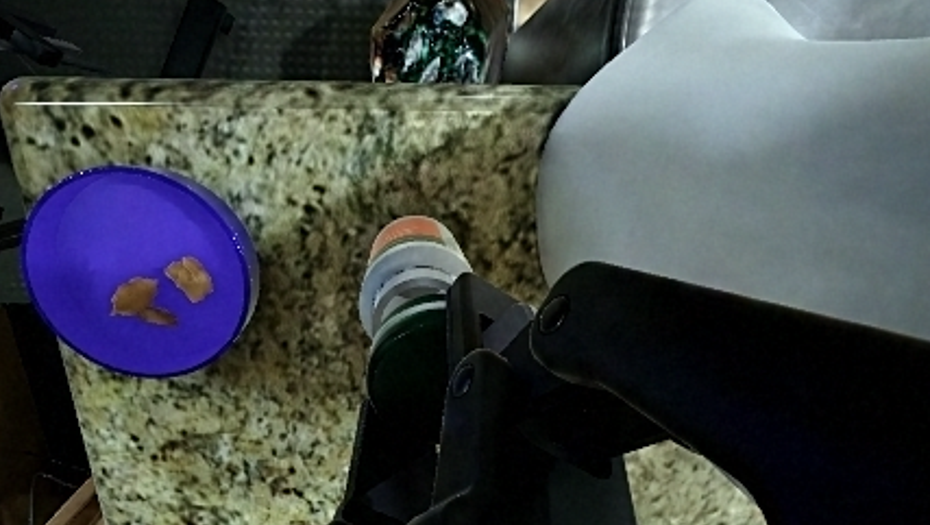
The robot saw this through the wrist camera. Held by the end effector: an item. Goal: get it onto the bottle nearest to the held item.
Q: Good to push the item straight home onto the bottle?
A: No. Swing the item's tail end 6° right and 10° to the near side, pivoting on its leading end. Shift the item 5.0 mm left and 7.5 mm to the far side. Then guide it straight on.
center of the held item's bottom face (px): (444, 356)
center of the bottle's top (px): (423, 326)
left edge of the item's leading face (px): (373, 362)
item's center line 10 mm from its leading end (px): (444, 379)
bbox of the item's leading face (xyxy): [371, 292, 517, 410]
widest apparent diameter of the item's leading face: 146 px
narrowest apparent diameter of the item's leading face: 118 px
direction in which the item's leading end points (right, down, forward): [0.04, -0.48, 0.87]
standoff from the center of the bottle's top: 40.5 mm
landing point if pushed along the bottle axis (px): (434, 305)
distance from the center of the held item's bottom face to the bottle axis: 9.1 mm
